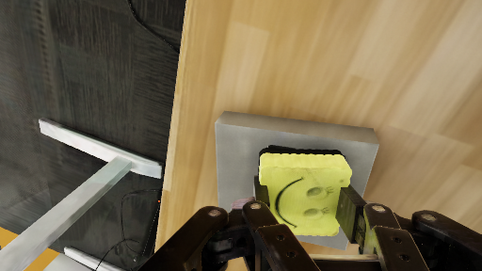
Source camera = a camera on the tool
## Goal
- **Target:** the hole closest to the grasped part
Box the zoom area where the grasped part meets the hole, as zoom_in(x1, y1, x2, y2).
zoom_in(220, 100, 380, 260)
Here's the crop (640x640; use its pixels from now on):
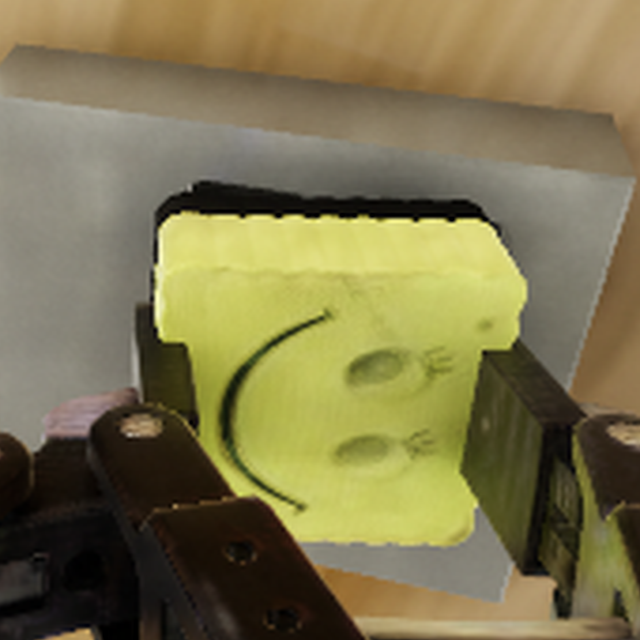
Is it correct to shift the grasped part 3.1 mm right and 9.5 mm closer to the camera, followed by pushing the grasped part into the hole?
No. That move goes the wrong way. Swing the grasped part's rear end 13.1 deg left and 3.4 deg farther from the camera, pivoting on its leading end. Move the grasped part 3.1 mm right and 9.5 mm farther from the camera. Then push it straight in.
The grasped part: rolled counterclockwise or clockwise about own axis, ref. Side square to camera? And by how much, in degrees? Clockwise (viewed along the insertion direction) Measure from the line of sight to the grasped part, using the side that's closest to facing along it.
18.3 deg clockwise
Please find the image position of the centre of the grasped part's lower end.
(304,332)
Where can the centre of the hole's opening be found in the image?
(323,331)
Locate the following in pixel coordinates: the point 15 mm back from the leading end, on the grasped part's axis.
(320,392)
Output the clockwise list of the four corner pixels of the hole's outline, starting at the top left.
(180,176), (519,224), (455,473), (164,417)
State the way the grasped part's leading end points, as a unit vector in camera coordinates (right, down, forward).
[0.03, -0.43, 0.90]
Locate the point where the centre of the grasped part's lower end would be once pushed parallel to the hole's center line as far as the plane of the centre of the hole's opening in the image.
(309,285)
